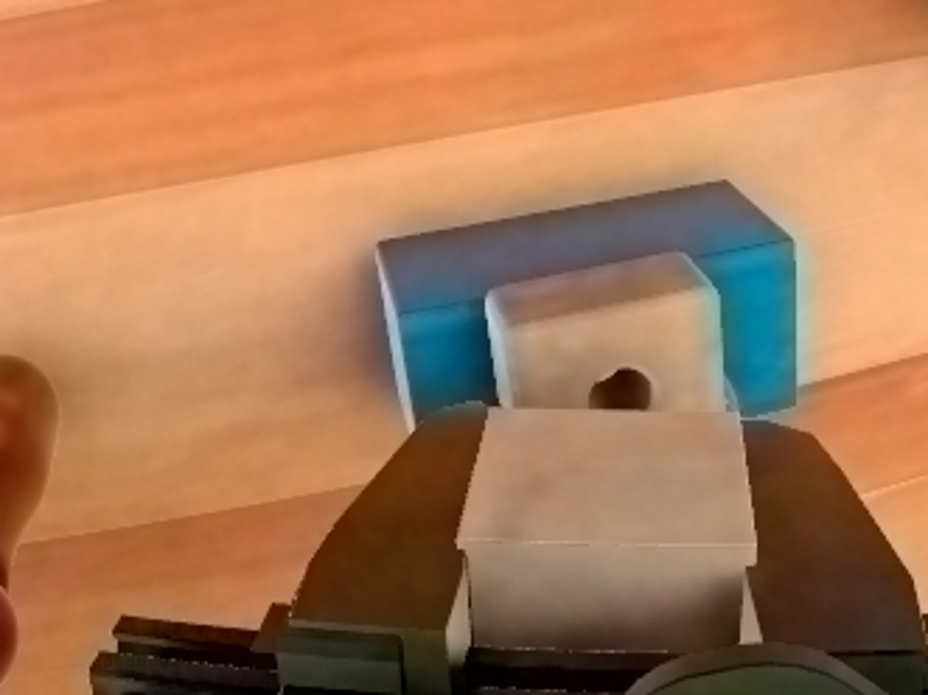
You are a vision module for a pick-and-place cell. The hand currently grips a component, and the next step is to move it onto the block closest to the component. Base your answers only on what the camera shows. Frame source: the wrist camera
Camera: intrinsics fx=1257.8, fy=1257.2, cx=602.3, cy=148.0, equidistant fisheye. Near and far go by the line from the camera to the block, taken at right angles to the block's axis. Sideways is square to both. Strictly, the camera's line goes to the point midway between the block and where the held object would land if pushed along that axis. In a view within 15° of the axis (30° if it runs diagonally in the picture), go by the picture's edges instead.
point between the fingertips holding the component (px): [614, 501]
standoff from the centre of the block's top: 20.0 mm

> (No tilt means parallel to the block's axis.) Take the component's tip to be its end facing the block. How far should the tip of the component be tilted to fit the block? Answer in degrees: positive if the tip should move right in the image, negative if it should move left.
-15°

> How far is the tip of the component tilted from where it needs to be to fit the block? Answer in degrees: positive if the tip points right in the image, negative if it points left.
+15°
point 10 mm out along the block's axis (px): [645, 438]
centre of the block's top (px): [622, 402]
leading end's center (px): [613, 511]

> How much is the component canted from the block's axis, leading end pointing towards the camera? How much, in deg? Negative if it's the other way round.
-10

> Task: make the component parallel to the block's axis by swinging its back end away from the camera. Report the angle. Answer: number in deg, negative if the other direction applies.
10
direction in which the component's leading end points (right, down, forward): [0.04, -0.27, 0.96]
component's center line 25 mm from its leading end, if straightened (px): [679, 636]
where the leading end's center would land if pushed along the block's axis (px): [571, 432]

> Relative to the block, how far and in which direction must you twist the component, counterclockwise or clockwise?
Twist it 6° counterclockwise.

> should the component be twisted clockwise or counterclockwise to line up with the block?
counterclockwise

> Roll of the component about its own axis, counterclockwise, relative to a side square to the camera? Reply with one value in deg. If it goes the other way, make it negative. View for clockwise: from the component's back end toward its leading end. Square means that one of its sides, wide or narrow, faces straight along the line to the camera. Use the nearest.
2
